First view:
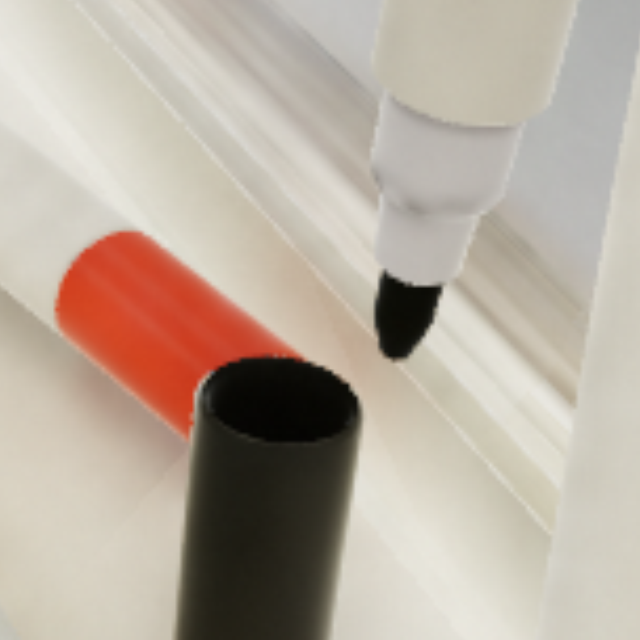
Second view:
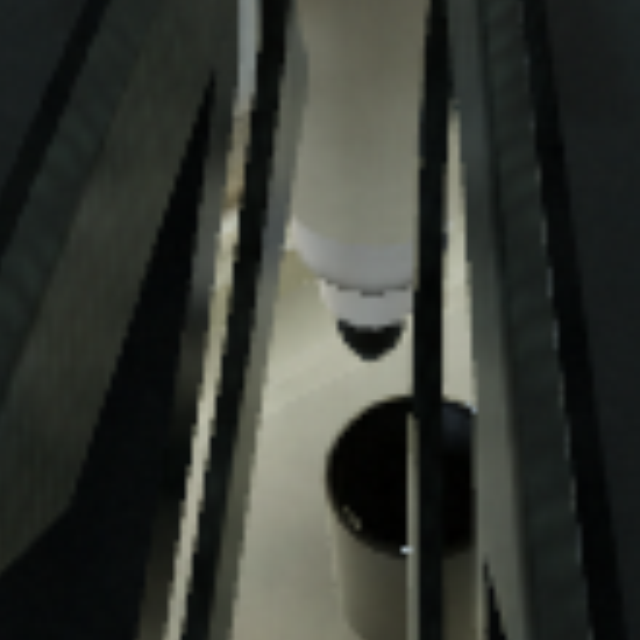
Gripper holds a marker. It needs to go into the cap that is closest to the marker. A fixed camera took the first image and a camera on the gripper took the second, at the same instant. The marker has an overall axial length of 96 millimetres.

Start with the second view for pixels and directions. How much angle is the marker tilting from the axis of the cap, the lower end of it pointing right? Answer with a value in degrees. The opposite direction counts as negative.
-1
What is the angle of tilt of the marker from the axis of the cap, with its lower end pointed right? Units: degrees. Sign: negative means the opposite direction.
-1
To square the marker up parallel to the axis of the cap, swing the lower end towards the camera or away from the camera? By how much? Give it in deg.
away, 6°
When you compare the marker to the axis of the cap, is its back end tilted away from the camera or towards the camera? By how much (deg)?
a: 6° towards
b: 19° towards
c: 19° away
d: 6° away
d
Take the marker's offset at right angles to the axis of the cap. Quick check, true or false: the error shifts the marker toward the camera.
False
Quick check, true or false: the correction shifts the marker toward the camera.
True
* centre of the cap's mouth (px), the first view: (279, 400)
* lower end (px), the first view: (393, 357)
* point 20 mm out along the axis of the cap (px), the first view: (304, 123)
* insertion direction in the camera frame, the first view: [0.00, 0.86, 0.51]
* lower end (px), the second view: (371, 351)
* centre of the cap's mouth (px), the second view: (420, 473)
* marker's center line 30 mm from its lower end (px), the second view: (372, 49)
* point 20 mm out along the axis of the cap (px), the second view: (422, 336)
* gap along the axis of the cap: 2.6 mm
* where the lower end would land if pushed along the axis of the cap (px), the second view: (371, 368)
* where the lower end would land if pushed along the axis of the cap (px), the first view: (389, 391)
